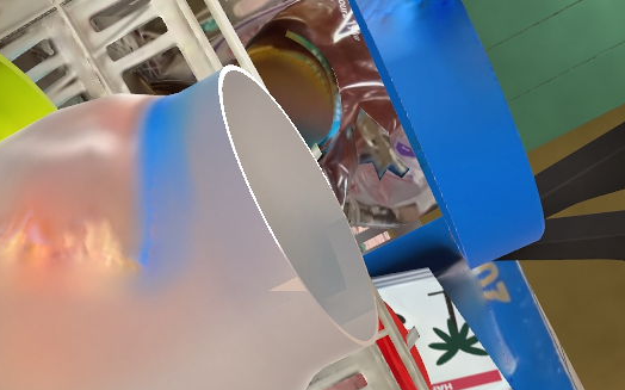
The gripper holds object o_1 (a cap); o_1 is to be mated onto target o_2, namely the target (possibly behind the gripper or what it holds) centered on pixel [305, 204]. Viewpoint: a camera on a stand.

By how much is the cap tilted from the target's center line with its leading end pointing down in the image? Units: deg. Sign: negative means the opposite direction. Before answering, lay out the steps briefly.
Leading end at (401, 115)
10 mm back along its center line: (441, 97)
If it were straight, that would be at (440, 94)
The difference has a component of 2.5 px down in the image
At about 4.39 px/mm, that's 2.5 / 4.39 = 0.6 mm
Its back end leans asin(0.6 / 10) = 3° that way, so its leading end points up in the image
Final answer: -3
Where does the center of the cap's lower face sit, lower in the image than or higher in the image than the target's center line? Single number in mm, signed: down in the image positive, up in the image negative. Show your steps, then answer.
Leading end at (401, 115), target at (305, 204)
Gap along the axis ≈ 29.0 mm
Pushed straight on, it lands at (293, 172)
Its miss has a component of 34.0 px up in the image
Scale that way ≈ 4.28 px/mm
Offset = 34.0 / 4.28 = 7.9 mm
Final answer: -7.9
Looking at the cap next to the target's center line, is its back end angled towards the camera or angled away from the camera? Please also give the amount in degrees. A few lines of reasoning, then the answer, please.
If it were straight, the cap would be seen about 85° from end-on
It's seen about 92° from end-on
Its back end leans 92 - 85 = 7° away from the camera, so its leading end points towards the camera
Final answer: away, 7 degrees
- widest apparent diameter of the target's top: 312 px
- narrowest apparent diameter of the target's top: 74 px
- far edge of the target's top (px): (331, 187)
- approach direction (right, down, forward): [-0.88, 0.44, 0.19]
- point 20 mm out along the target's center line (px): (380, 165)
